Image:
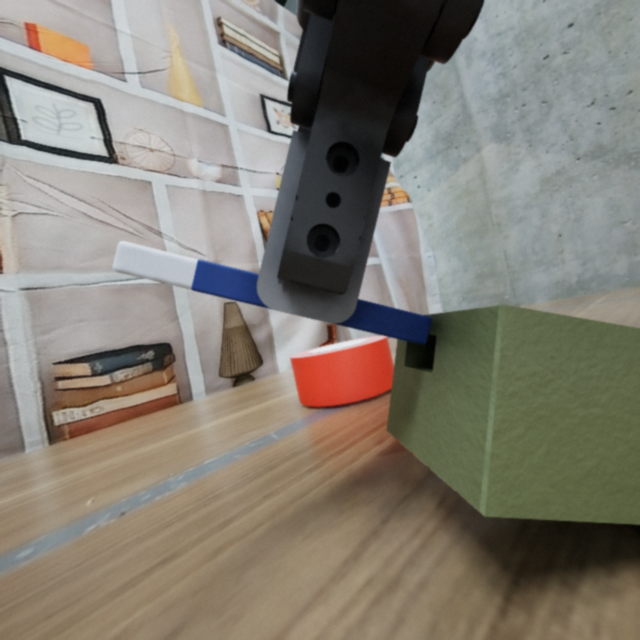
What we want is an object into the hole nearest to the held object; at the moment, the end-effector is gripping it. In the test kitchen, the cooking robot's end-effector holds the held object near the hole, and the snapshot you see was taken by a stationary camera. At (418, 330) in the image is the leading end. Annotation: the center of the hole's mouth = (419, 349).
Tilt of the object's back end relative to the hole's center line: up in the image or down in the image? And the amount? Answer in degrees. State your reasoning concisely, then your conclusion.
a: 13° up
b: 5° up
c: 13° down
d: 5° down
Leading end at (418, 330)
50 mm back along its center line: (234, 285)
If it were straight, that would be at (230, 301)
The difference has a component of 16.6 px up in the image
At about 4.03 px/mm, that's 16.6 / 4.03 = 4.1 mm
Its back end leans asin(4.1 / 50) = 5° that way, so its leading end points down in the image
Answer: b
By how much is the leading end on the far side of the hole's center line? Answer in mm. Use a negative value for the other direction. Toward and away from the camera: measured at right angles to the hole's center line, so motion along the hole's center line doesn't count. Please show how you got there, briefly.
Leading end at (418, 330), hole at (419, 349)
Gap along the axis ≈ 0.8 mm
Pushed straight in, it lands at (421, 330)
Its miss has a component of 0.5 px away from the camera
Scale that way ≈ 1.84 px/mm
Offset = 0.5 / 1.84 = 0.3 mm
Answer: 0.3
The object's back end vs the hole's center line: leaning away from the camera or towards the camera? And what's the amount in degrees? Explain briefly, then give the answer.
Leading end at (418, 330)
50 mm back along its center line: (234, 285)
If it were straight, that would be at (230, 301)
The difference has a component of 0.3 px away from the camera
At about 0.74 px/mm, that's 0.3 / 0.74 = 0.4 mm
Its back end leans asin(0.4 / 50) = 0° that way
Answer: 0°
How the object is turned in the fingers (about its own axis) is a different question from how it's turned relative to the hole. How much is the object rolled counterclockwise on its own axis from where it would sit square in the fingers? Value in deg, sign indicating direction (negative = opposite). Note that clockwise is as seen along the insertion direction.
-1
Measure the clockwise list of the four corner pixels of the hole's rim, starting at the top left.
(408, 331), (437, 330), (432, 372), (404, 365)
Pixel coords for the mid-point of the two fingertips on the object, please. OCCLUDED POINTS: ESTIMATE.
(306, 286)
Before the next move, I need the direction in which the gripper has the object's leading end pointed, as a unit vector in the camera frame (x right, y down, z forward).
[0.96, 0.23, 0.13]
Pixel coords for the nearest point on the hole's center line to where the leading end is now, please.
(416, 349)
